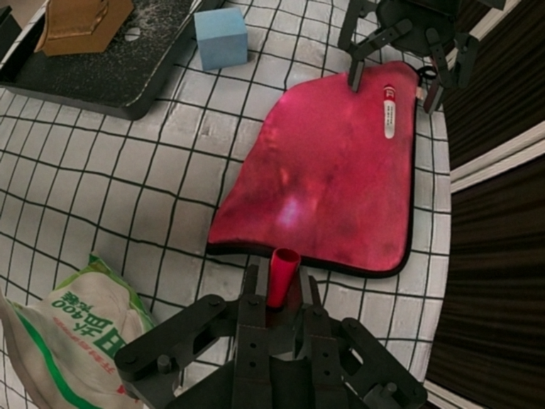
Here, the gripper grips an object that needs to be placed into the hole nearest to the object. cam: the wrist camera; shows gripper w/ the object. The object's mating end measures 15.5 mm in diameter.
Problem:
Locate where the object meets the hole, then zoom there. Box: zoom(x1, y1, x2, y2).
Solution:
zoom(230, 220, 330, 320)
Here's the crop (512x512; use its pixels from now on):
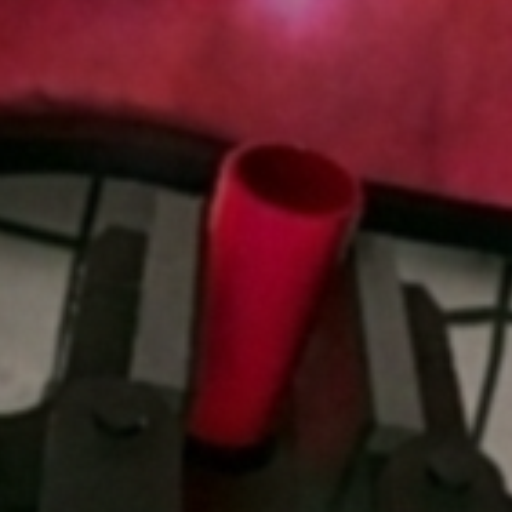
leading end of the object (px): [221, 412]
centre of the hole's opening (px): [216, 433]
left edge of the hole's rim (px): [154, 412]
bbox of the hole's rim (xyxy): [153, 394, 278, 473]
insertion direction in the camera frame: [-0.26, 0.93, 0.24]
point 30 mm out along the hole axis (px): [281, 236]
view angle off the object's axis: 49°
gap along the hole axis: 3 mm
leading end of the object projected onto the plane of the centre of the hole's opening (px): [214, 431]

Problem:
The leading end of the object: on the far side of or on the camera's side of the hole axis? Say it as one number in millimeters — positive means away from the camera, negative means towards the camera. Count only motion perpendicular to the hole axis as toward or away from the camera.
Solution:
0

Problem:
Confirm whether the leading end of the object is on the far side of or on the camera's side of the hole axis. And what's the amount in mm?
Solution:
0 mm

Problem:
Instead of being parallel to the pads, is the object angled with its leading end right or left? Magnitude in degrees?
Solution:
0°

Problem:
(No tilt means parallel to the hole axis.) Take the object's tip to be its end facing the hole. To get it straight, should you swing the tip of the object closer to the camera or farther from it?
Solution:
closer

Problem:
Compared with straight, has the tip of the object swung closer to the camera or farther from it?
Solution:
farther
